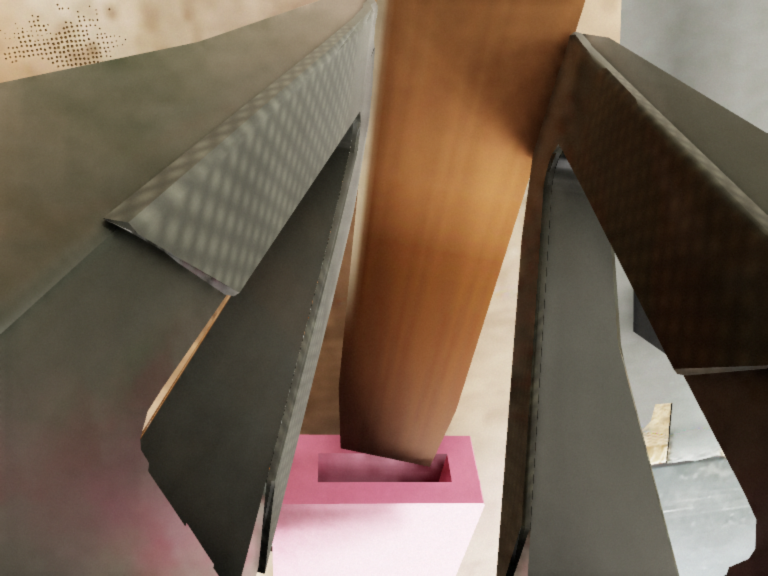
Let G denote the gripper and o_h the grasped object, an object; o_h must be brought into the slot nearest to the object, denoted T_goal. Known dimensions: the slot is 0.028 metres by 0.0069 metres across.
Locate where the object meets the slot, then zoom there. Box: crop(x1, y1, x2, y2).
crop(170, 126, 620, 576)
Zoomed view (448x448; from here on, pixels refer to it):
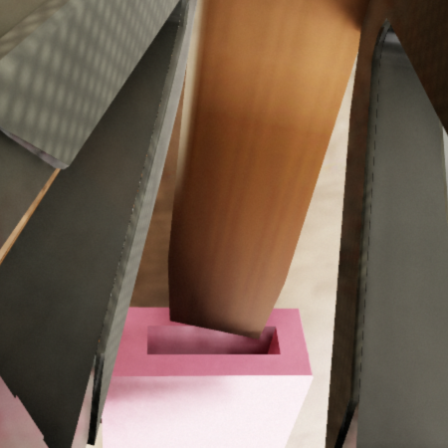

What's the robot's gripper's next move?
Turn the object 13 degrees anticlockwise, as seen from its back end. Then guide it straight in.

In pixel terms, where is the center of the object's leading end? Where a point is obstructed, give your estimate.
(214, 327)

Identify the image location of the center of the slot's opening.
(213, 339)

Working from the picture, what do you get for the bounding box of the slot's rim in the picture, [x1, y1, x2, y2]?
[147, 325, 280, 354]

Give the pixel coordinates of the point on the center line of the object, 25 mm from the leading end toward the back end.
(229, 252)

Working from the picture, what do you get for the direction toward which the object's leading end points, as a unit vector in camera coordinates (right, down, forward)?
[-0.11, 0.73, 0.67]

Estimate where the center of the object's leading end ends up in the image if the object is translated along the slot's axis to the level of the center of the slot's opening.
(213, 332)

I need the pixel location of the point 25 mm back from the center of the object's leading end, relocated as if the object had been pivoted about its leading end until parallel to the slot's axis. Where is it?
(229, 249)
